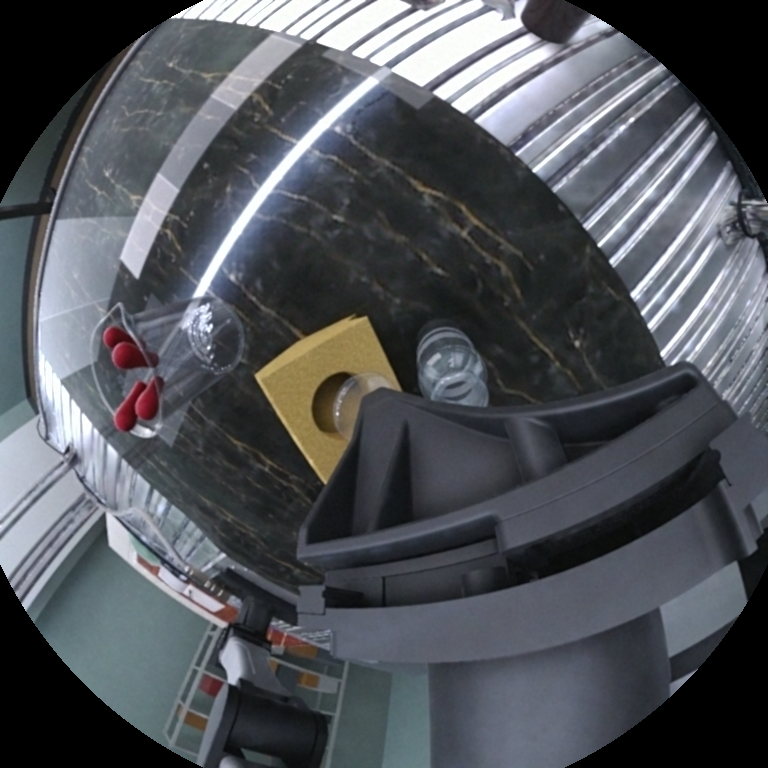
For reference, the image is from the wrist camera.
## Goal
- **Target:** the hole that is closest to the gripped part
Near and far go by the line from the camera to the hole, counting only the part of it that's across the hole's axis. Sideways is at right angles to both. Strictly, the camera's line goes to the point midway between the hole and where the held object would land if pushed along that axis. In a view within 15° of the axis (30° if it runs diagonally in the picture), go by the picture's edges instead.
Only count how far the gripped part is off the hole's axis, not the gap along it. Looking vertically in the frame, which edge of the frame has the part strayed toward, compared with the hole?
The top edge

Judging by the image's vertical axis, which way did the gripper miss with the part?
Up

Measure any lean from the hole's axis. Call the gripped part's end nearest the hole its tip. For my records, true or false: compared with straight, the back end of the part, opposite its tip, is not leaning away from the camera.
False

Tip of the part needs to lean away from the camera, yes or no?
Yes

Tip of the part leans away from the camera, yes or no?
No

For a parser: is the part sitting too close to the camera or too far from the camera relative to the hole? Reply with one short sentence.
It is too far from the camera.
